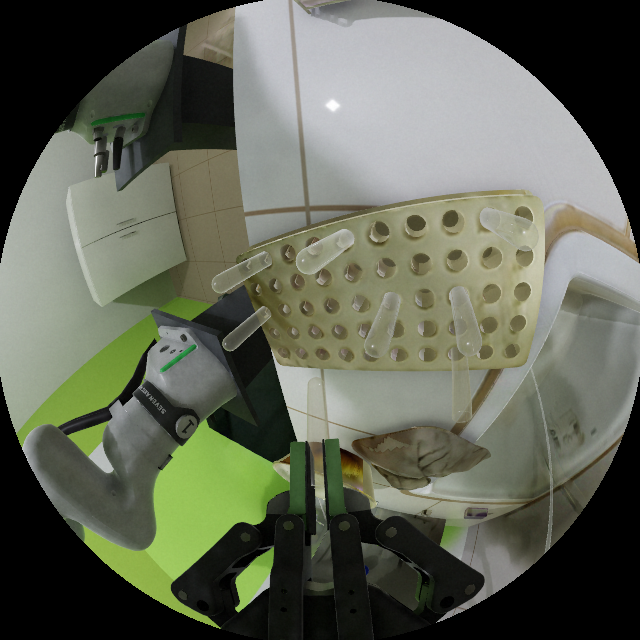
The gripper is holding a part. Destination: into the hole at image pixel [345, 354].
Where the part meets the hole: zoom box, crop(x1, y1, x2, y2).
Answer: crop(230, 270, 380, 420)
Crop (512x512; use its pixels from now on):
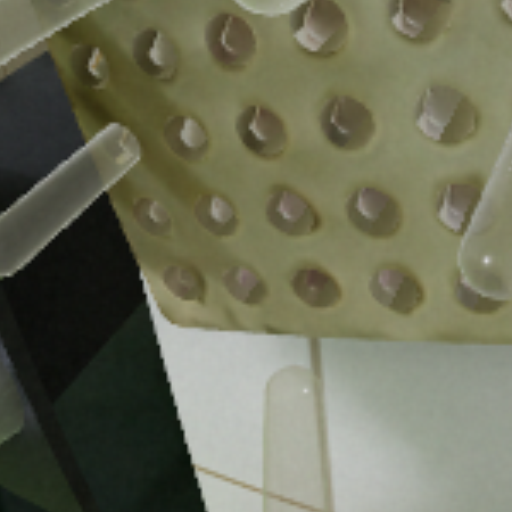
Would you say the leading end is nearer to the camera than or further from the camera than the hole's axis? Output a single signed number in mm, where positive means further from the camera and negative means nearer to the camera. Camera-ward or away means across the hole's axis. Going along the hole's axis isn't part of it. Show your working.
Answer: Leading end at (292, 371), hole at (393, 290)
Gap along the axis ≈ 35.6 mm
Pushed straight in, it lands at (358, 263)
Its miss has a component of 6.2 px nearer to the camera
Scale that way ≈ 3.1 px/mm
Offset = 6.2 / 3.1 = 2.0 mm
Answer: -2.0
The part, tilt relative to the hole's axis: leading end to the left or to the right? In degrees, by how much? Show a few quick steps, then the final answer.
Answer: Leading end at (292, 371)
30 mm back along its center line: (295, 505)
If it were straight, that would be at (219, 487)
The difference has a component of 74.1 px to the right
At about 5.78 px/mm, that's 74.1 / 5.78 = 12.8 mm
Its tail end leans asin(12.8 / 30) = 25° that way, so its leading end points to the left
Answer: left, 25°
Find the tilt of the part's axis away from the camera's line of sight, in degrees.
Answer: 52°
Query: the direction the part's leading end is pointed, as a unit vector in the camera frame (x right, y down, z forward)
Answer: [-0.03, -0.60, 0.80]
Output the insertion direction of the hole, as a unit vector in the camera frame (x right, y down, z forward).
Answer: [0.41, -0.51, 0.75]
